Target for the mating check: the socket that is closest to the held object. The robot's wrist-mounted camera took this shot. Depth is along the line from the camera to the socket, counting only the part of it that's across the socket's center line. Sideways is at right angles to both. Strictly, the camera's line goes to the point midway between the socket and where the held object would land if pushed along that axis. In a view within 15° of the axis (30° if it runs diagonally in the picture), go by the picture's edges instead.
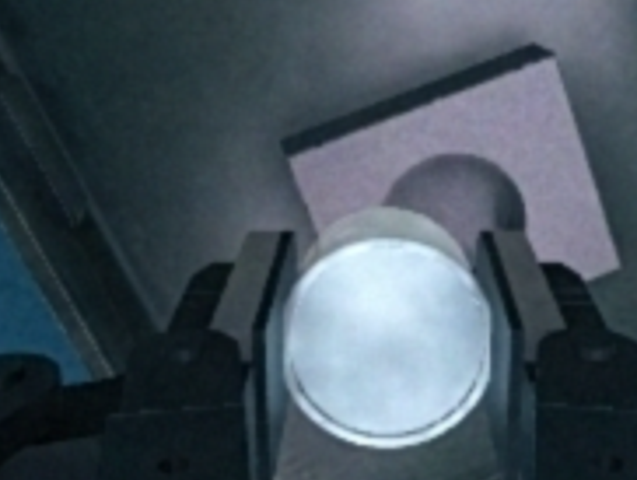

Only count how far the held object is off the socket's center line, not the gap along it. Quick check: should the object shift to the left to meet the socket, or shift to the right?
It should shift to the right.

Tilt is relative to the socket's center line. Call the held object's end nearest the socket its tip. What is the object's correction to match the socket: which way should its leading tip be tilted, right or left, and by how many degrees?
Left, 6 degrees

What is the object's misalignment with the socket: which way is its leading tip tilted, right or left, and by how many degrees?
Right, 6 degrees

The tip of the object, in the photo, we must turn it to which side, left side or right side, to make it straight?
left

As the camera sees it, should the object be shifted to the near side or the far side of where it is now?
the far side

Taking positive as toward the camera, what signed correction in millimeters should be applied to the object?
-22 mm

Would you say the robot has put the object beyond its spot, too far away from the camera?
No

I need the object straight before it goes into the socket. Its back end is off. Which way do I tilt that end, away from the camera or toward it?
Away from the camera.

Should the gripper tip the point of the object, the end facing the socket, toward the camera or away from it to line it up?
Toward the camera
